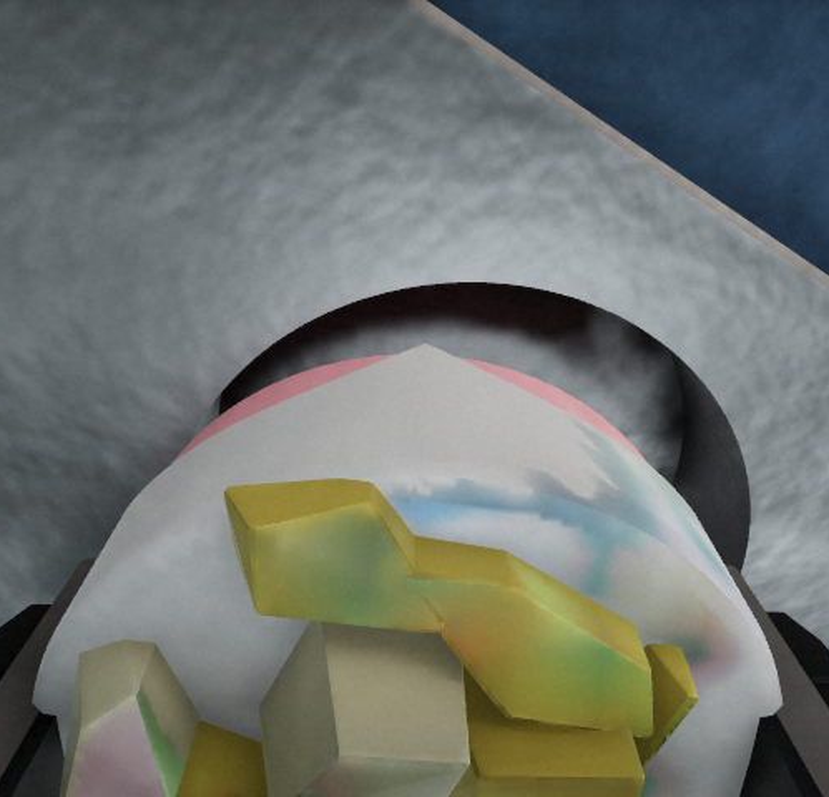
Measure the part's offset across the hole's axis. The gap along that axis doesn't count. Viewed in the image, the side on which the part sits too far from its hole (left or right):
Left

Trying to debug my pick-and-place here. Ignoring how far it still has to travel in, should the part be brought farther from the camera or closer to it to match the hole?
Closer
